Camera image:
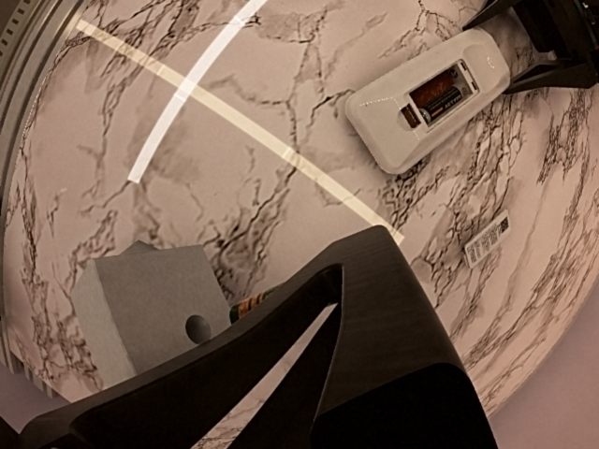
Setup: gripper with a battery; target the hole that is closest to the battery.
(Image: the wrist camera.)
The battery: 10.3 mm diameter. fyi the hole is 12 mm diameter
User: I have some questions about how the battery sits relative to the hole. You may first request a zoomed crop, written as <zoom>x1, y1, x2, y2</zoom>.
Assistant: <zoom>150, 290, 260, 400</zoom>
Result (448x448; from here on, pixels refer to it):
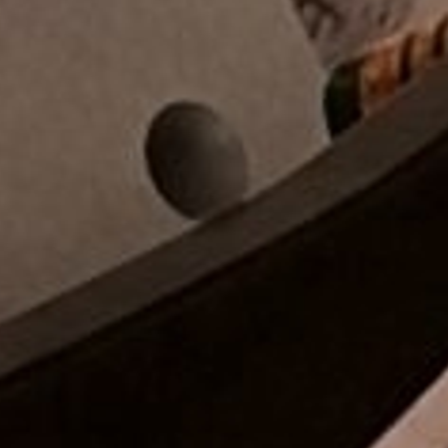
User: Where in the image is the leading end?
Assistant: (364, 123)
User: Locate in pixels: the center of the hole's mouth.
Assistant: (198, 161)
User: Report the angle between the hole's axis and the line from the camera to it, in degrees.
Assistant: 38°
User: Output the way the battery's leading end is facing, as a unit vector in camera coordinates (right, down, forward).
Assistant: [-0.79, 0.46, 0.40]
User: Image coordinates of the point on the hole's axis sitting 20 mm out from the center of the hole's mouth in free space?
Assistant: (335, 105)
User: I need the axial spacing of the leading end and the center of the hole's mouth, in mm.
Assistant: 26 mm
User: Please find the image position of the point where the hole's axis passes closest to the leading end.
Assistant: (387, 83)
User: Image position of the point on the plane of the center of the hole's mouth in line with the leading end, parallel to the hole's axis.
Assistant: (174, 196)
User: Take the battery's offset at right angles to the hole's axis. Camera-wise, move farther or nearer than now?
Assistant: Farther
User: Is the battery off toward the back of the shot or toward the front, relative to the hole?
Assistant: Toward the front
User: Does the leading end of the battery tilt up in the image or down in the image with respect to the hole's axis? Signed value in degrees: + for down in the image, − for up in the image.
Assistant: -1
